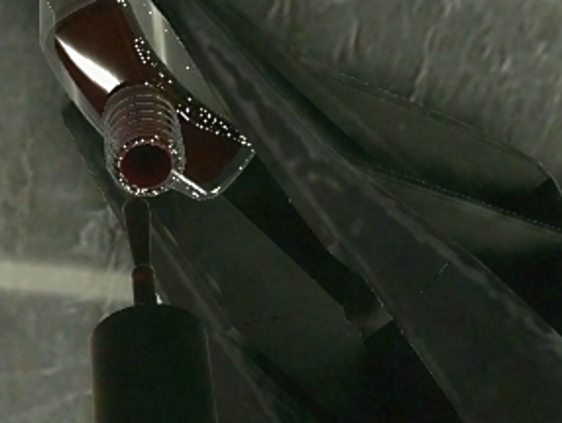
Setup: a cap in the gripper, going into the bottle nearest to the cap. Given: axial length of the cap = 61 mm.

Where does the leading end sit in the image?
(135, 203)
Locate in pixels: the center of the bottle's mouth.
(146, 166)
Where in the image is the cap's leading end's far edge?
(136, 213)
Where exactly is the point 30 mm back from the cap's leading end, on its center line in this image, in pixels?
(150, 371)
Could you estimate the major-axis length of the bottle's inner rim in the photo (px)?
50 px
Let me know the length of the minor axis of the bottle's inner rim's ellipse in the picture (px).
42 px
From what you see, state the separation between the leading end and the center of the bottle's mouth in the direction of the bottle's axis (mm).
9.3 mm
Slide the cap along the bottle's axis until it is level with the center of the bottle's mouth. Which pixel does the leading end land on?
(133, 168)
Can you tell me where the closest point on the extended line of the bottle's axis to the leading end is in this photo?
(148, 202)
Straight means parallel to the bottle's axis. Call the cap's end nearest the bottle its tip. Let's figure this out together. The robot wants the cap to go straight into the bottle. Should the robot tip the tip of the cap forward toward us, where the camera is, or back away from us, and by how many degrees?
Back away from us, 10.2 degrees.
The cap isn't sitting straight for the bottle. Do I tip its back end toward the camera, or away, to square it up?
Toward
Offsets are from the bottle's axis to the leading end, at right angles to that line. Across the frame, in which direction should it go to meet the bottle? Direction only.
right
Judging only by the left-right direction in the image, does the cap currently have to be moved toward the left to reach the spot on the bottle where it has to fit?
No
